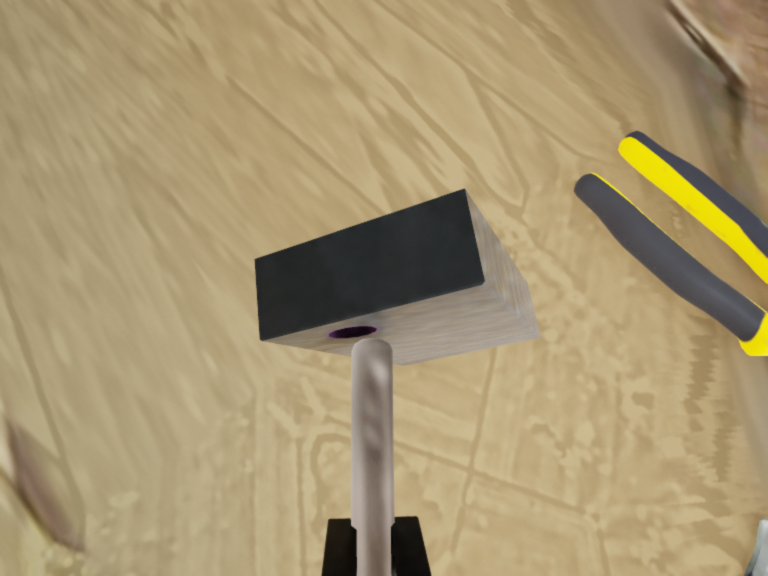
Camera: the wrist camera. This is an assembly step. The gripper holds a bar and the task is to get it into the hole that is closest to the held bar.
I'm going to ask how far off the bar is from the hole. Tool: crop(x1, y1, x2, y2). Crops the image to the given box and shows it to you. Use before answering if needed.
crop(260, 280, 480, 500)
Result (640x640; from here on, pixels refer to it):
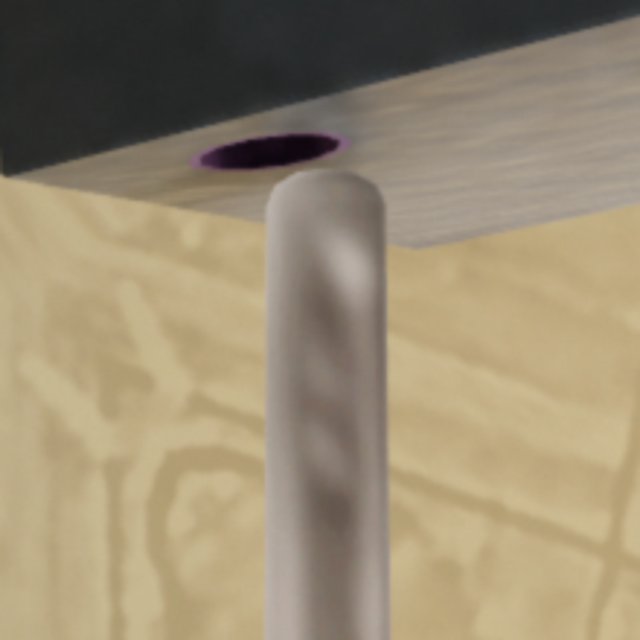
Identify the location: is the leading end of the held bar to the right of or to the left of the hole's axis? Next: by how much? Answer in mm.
right, 5.2 mm
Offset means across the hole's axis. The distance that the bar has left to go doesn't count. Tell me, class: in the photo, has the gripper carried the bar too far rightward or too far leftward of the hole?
It has carried it too far rightward.
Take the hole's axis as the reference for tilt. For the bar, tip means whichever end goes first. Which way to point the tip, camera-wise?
Away from the camera.
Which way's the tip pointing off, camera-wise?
Toward the camera.
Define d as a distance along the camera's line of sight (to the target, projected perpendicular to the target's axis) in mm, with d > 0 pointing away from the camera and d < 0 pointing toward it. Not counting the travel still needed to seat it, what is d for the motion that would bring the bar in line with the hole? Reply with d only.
-2.1
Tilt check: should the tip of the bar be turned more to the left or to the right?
left
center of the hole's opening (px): (270, 152)
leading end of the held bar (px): (324, 168)
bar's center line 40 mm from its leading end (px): (330, 585)
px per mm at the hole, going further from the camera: 2.1
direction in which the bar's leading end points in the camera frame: [-0.02, -0.98, 0.19]
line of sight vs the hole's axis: 78°
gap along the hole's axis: 1.9 mm
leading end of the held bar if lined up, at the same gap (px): (272, 171)
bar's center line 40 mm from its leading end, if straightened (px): (381, 588)
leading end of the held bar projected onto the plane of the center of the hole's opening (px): (321, 150)
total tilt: 10°
